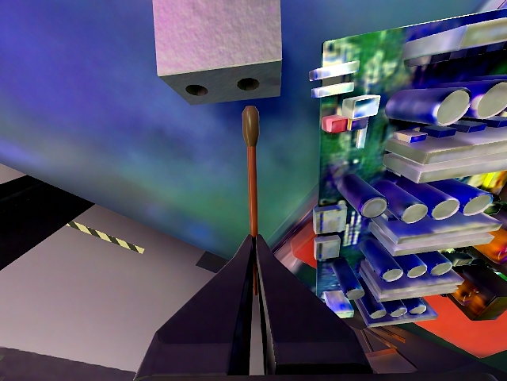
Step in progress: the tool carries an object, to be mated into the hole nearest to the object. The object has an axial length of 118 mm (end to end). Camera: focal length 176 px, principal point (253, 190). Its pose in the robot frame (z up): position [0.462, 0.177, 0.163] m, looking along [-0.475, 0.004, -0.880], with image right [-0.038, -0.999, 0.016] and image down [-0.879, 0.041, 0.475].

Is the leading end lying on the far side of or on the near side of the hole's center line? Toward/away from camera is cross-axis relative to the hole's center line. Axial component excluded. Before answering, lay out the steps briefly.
Leading end at (250, 106), hole at (248, 84)
Gap along the axis ≈ 12.4 mm
Pushed straight in, it lands at (249, 82)
Its miss has a component of 2.5 px to the near side
Scale that way ≈ 1.07 px/mm
Offset = 2.5 / 1.07 = 2.3 mm
So: Near side
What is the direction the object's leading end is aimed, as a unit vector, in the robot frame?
[0.97, -0.01, -0.24]
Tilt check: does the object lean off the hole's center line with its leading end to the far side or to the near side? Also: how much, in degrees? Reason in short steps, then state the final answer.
If it were straight, the object would be seen about 67° from end-on
It's seen about 79° from end-on
Its tail end leans 79 - 67 = 12° to the far side, so its leading end points to the near side
So: 12° to the near side
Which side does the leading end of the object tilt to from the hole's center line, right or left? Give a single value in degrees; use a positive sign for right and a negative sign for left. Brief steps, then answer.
Leading end at (250, 106)
50 mm back along its center line: (253, 198)
If it were straight, that would be at (254, 202)
The difference has a component of 1.0 px left
At about 1.78 px/mm, that's 1.0 / 1.78 = 0.6 mm
Its tail end leans asin(0.6 / 50) = 1° that way, so its leading end points right
So: +1
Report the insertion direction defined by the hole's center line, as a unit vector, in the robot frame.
[0.90, 0.00, -0.43]
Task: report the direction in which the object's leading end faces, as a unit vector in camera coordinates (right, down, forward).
[-0.03, -0.97, -0.25]
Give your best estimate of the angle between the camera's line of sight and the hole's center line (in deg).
62
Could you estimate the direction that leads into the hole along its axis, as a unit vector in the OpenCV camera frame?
[-0.04, -1.00, -0.05]
